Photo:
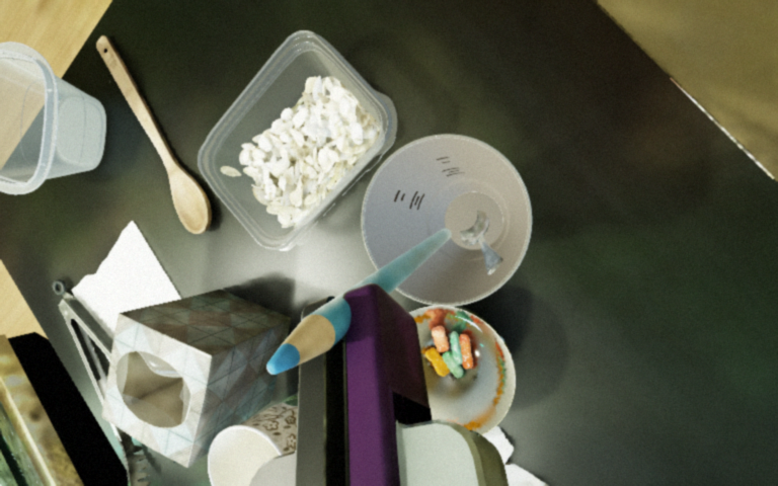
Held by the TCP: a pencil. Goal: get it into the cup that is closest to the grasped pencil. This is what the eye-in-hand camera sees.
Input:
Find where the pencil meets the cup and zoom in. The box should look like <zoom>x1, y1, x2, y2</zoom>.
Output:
<zoom>280, 120, 600, 440</zoom>
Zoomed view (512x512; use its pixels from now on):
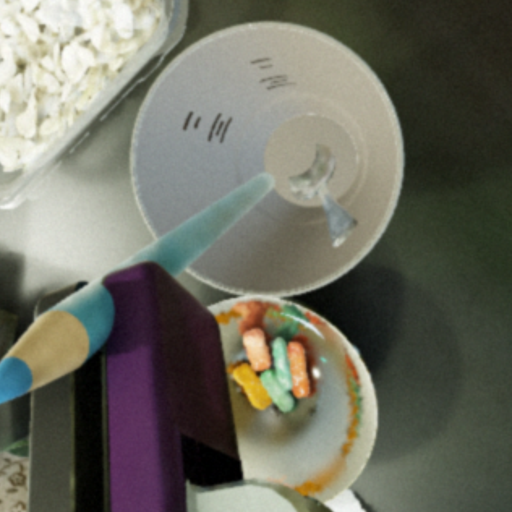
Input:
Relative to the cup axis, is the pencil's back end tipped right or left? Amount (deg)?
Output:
2° right
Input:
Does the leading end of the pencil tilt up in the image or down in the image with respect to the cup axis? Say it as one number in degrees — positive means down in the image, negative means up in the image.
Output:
-4
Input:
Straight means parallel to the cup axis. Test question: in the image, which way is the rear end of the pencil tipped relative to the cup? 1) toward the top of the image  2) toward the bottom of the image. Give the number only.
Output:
2
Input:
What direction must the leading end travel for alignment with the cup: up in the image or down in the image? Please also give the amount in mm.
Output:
7 mm up
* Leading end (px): (265, 181)
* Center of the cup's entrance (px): (257, 161)
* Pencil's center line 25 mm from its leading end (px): (254, 190)
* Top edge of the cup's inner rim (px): (258, 26)
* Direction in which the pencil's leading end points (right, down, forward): [0.27, -0.13, 0.95]
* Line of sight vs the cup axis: 11°
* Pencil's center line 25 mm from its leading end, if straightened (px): (251, 185)
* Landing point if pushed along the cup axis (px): (266, 181)
